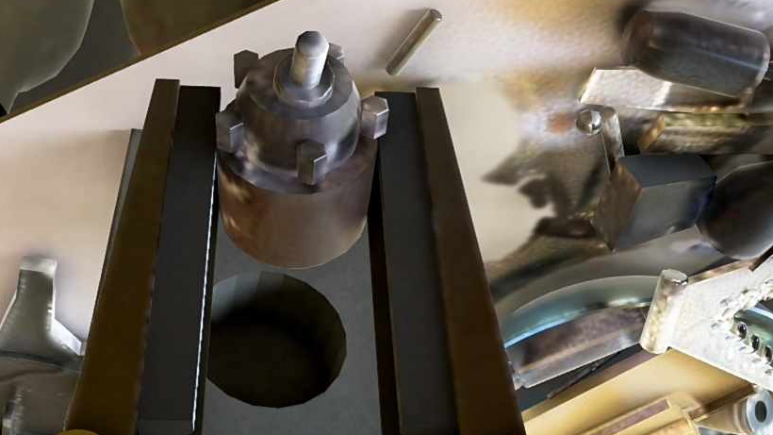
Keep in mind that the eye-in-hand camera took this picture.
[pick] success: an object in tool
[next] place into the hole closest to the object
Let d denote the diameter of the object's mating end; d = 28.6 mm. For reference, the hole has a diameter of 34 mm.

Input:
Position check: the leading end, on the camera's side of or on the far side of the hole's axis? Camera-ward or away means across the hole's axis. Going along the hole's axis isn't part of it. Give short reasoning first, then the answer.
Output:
Leading end at (293, 216), hole at (269, 335)
Gap along the axis ≈ 29.1 mm
Pushed straight in, it lands at (270, 299)
Its miss has a component of 35.4 px away from the camera
Scale that way ≈ 3.81 px/mm
Offset = 35.4 / 3.81 = 9.3 mm
=> Far side
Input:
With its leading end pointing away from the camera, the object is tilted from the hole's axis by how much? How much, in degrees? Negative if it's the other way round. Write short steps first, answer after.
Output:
Leading end at (293, 216)
30 mm back along its center line: (298, 105)
If it were straight, that would be at (322, 105)
The difference has a component of 4.5 px towards the camera
At about 3.89 px/mm, that's 4.5 / 3.89 = 1.2 mm
Its rear end leans asin(1.2 / 30) = 2° that way, so its leading end points away from the camera
=> +2
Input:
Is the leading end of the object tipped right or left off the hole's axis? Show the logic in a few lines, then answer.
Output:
Leading end at (293, 216)
30 mm back along its center line: (298, 105)
If it were straight, that would be at (322, 105)
The difference has a component of 23.7 px left
At about 5.79 px/mm, that's 23.7 / 5.79 = 4.1 mm
Its rear end leans asin(4.1 / 30) = 8° that way, so its leading end points right
=> Right
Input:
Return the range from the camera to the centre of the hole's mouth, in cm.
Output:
19.4 cm
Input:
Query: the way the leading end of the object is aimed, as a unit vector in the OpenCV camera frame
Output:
[-0.04, 0.65, 0.76]
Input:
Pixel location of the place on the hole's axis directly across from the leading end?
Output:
(292, 254)
